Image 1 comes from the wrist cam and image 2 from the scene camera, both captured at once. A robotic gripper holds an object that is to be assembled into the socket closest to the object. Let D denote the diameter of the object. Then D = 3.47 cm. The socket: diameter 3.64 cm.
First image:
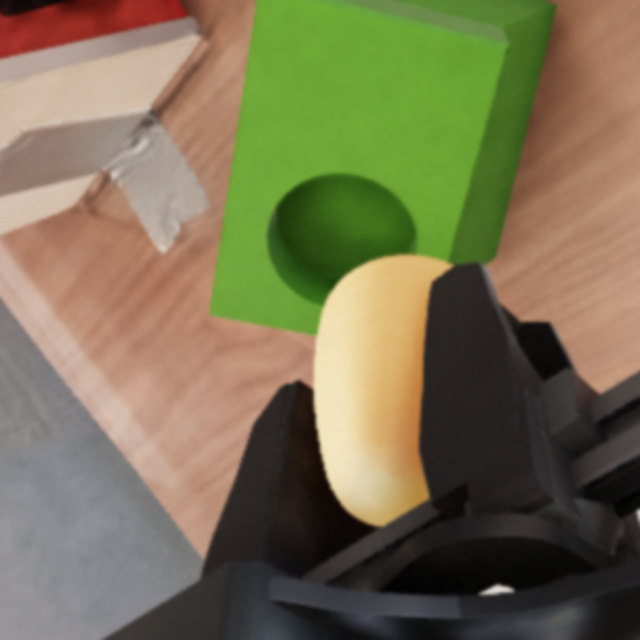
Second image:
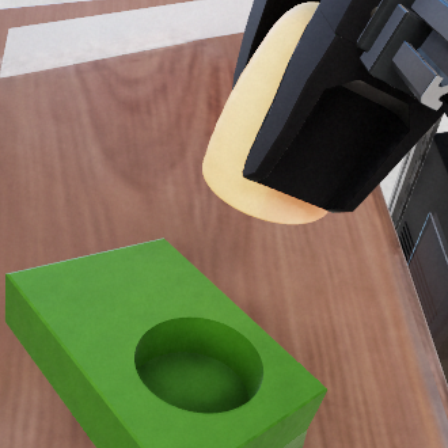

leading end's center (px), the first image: x=413, y=332
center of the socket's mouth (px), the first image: x=342, y=243
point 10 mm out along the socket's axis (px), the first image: x=339, y=261
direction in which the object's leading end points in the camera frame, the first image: [0.06, -0.48, 0.88]
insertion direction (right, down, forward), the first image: [-0.04, -0.43, 0.90]
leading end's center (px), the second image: x=268, y=184
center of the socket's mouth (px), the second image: x=201, y=360
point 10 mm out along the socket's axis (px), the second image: x=209, y=334
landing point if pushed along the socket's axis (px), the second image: x=223, y=324
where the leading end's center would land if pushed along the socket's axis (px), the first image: x=413, y=225
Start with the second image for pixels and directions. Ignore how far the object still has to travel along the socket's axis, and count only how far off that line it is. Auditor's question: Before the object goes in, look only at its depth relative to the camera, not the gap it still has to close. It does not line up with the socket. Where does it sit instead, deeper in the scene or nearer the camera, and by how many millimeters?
Deeper in the scene, 17.6 mm
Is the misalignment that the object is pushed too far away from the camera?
Yes
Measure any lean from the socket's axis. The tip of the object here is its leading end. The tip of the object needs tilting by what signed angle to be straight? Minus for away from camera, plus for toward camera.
+7°
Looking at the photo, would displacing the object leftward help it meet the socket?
Yes
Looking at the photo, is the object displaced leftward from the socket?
No
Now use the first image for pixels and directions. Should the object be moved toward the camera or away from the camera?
away from the camera
